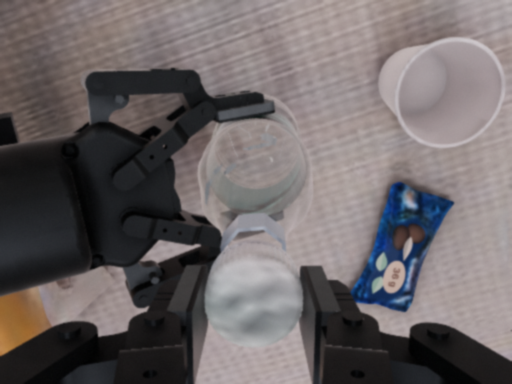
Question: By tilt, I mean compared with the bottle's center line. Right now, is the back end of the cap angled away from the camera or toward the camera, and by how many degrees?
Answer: Toward the camera, 8 degrees
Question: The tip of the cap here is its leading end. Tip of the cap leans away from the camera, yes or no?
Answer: Yes
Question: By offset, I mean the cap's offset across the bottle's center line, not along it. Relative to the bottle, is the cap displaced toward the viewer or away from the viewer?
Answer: Away from the viewer
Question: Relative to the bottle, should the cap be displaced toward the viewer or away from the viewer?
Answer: Toward the viewer
